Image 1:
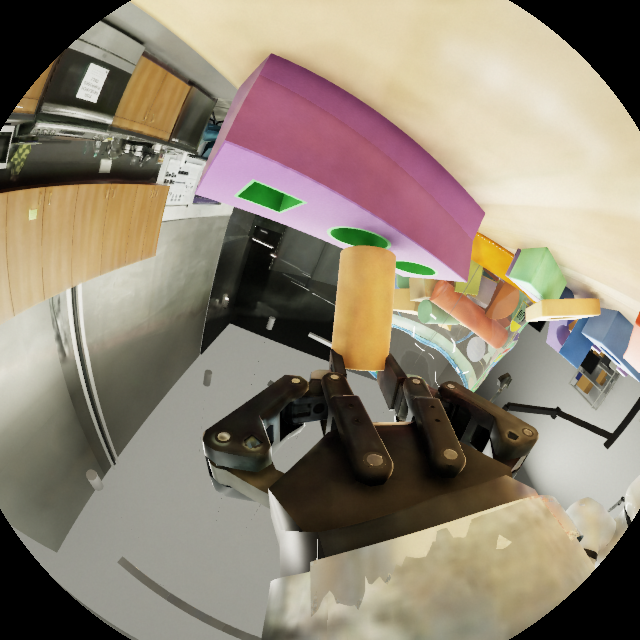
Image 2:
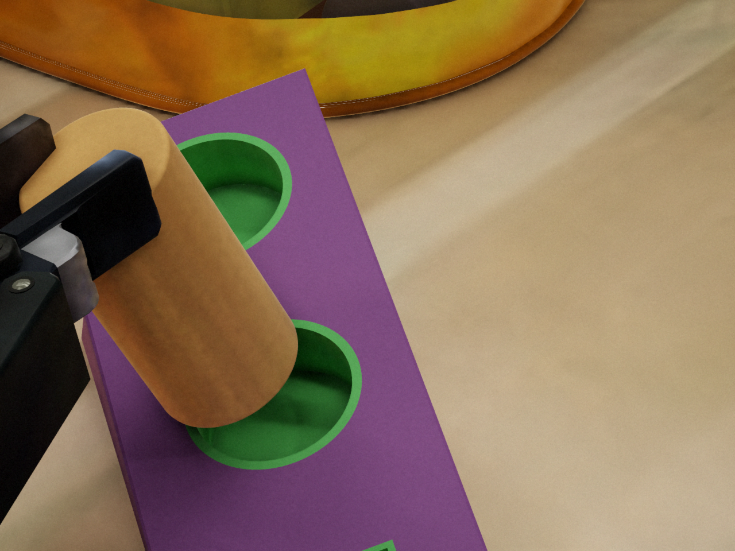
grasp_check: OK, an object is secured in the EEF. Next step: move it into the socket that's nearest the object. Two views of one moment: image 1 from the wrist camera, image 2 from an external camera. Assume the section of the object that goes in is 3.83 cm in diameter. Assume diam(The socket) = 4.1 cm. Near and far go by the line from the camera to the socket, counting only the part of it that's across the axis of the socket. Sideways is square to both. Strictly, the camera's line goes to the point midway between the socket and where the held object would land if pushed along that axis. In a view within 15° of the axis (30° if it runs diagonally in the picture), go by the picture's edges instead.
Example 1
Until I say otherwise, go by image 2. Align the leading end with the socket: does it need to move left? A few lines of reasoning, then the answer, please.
Leading end at (228, 365), socket at (271, 392)
Gap along the axis ≈ 9.8 mm
Pushed straight in, it lands at (239, 389)
Its miss has a component of 28.4 px left
Scale that way ≈ 4.06 px/mm
Offset = 28.4 / 4.06 = 7.0 mm
Answer: no

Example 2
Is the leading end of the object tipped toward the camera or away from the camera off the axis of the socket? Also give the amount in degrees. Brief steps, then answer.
If it were straight, the object would be seen about 41° from end-on
It's seen about 46° from end-on
Its rear end leans 46 - 41 = 5° away from the camera, so its leading end points toward the camera
Answer: toward, 5°

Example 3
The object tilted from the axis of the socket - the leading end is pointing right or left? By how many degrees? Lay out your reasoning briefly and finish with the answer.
Leading end at (228, 365)
30 mm back along its center line: (176, 291)
If it were straight, that would be at (194, 289)
The difference has a component of 17.7 px left
At about 4.24 px/mm, that's 17.7 / 4.24 = 4.2 mm
Its rear end leans asin(4.2 / 30) = 8° that way, so its leading end points right
Answer: right, 8°

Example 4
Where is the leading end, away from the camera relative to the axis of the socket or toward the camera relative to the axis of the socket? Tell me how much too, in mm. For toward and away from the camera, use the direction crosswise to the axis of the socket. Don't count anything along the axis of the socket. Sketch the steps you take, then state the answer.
Image 2: leading end at (228, 365), socket at (271, 392)
Image 1: leading end at (368, 254), socket at (358, 239)
Let g be the gap along the axis, d the offset away from image 2's camera, and s the offset to the right in image 2
s ≈ -7.0 mm
In image 2 it looks 10.3 mm out along the axis: 0.64 g + 0.76 d + 0.01 s = 10.3
In image 1 it looks 8.7 mm out along the axis: 0.96 g + 0.17 d + 0.23 s = 8.7
Solving: g = 9.8 mm, d = 5.4 mm
Answer: away, 5.4 mm
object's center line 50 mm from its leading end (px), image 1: (362, 328)
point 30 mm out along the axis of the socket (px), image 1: (349, 280)
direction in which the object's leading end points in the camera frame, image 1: [0.09, -1.00, 0.03]
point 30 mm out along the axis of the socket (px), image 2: (239, 318)
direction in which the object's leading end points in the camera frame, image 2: [0.38, 0.61, 0.70]
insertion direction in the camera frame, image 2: [0.23, 0.62, 0.75]
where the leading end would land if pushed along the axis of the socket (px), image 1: (371, 241)
